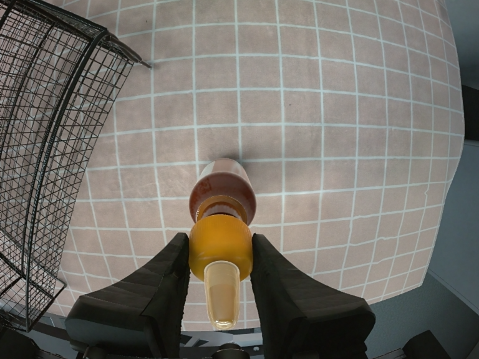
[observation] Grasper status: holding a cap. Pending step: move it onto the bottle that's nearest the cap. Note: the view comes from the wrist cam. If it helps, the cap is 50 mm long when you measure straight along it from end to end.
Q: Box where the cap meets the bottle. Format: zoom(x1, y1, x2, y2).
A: zoom(120, 170, 300, 350)
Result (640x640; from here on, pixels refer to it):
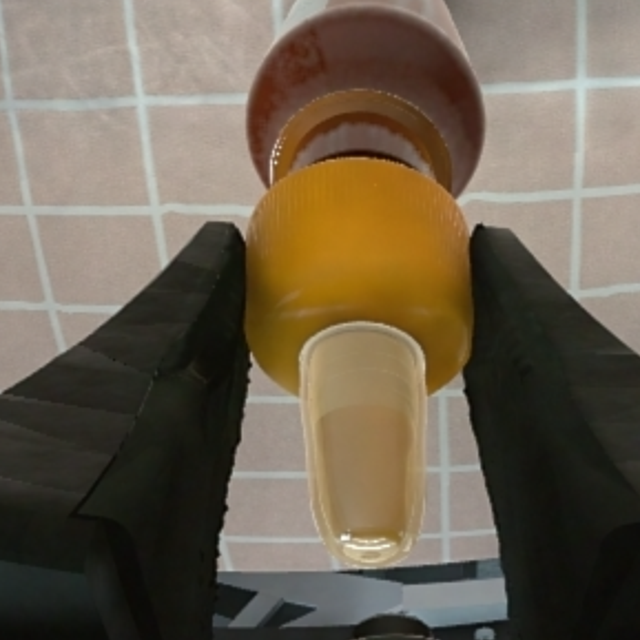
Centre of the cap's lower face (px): [357, 244]
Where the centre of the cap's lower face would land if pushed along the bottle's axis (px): [358, 226]
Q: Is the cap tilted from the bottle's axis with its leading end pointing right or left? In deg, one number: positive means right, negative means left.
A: -1.6
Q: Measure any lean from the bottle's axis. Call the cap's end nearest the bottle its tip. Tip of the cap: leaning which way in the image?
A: Left
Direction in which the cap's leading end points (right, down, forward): [-0.06, -0.47, 0.88]
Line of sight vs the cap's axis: 42.6°
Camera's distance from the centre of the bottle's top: 12.8 cm
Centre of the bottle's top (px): [360, 225]
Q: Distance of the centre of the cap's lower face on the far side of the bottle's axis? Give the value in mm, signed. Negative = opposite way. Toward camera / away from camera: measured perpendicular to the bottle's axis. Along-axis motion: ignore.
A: 0.2
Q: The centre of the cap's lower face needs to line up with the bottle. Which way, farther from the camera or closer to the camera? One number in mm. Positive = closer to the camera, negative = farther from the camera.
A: 0.2
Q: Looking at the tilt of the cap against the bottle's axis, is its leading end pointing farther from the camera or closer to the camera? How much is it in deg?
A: 15.8° closer
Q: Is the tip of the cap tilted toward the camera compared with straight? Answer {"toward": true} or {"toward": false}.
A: {"toward": true}
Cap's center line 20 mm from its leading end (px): [358, 349]
